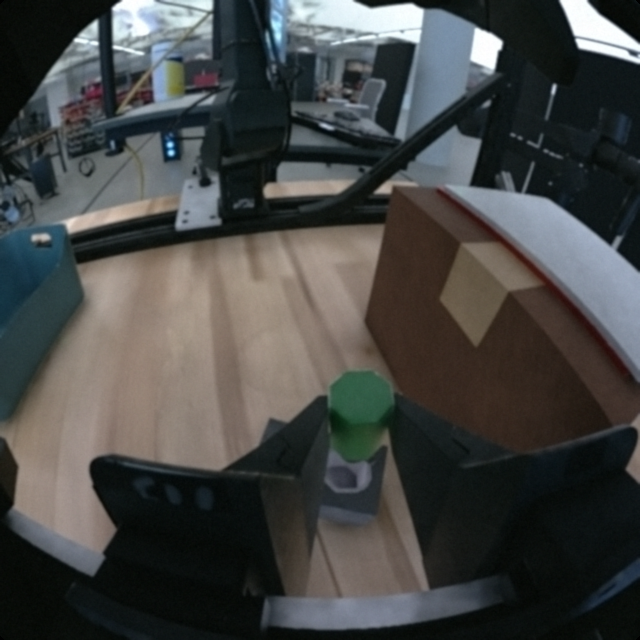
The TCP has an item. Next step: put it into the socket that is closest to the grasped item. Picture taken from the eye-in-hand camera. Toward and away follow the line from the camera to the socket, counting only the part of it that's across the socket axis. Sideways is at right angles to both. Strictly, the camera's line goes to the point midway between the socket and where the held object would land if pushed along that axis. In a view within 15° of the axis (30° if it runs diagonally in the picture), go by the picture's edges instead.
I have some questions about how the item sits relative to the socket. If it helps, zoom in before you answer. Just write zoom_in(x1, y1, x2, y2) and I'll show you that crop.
zoom_in(280, 360, 450, 530)
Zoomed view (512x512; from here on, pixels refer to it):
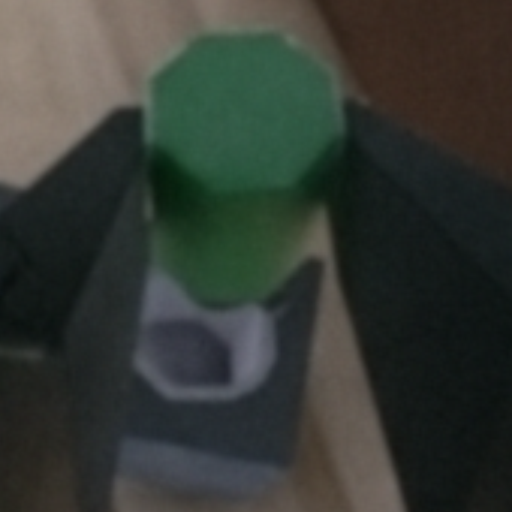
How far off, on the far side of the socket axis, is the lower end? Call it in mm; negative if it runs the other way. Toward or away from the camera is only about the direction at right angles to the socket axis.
+2
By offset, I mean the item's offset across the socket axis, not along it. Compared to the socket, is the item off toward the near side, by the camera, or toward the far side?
Toward the far side, 2 mm.
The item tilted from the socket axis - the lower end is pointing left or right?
Right
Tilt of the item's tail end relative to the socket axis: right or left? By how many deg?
Left, 6°
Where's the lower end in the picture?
(222, 271)
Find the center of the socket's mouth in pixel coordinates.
(199, 327)
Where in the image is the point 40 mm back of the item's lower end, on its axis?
(240, 136)
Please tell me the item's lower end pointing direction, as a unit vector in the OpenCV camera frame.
[0.04, 0.71, 0.70]
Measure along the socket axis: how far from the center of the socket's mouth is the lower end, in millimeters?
22 mm
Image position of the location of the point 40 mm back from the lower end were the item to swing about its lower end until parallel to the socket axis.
(280, 137)
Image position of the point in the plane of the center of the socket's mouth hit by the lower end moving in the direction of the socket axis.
(200, 319)
